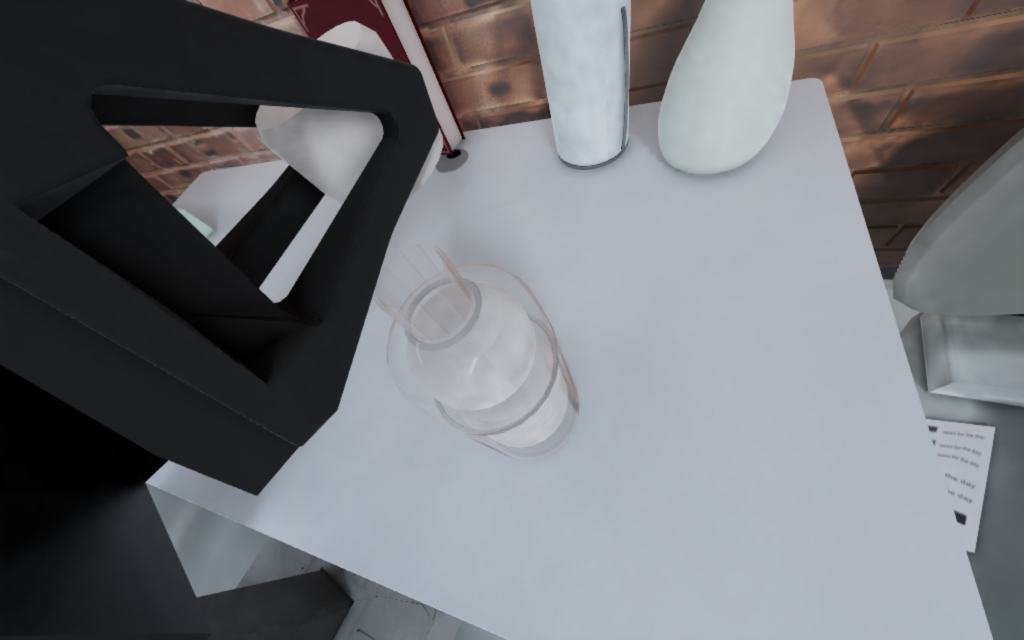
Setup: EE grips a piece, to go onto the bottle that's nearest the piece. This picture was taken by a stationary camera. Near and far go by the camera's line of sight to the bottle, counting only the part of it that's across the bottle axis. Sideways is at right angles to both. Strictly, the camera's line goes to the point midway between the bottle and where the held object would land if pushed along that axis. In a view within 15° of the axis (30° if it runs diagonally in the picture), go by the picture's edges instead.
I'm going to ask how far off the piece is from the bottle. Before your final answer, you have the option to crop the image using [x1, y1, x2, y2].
[260, 10, 630, 380]
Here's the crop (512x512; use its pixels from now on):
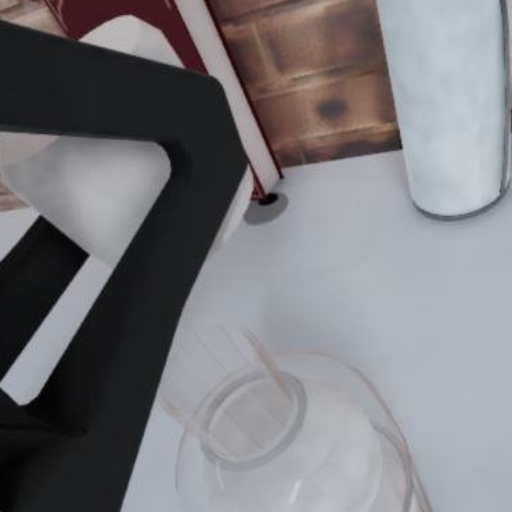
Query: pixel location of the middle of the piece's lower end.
(183, 220)
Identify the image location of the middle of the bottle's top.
(206, 367)
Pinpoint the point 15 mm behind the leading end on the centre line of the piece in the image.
(128, 162)
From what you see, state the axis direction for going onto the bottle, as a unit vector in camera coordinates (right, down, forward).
[0.28, 0.47, 0.84]
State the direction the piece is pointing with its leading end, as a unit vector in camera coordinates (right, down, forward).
[0.40, 0.37, 0.84]
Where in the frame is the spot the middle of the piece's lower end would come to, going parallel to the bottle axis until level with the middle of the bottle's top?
(250, 319)
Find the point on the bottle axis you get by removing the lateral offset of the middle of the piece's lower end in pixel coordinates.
(123, 277)
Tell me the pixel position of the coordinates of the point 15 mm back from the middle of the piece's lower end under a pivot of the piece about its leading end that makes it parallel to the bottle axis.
(138, 154)
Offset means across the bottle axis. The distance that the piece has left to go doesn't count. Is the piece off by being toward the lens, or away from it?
Away from the lens, 5.1 mm.
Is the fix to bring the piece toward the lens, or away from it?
Toward the lens, 5.1 mm.
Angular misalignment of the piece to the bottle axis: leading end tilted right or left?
Right
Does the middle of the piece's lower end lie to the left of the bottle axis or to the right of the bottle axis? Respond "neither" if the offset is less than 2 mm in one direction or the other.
Right
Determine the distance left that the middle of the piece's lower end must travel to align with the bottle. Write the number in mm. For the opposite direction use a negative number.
17.9
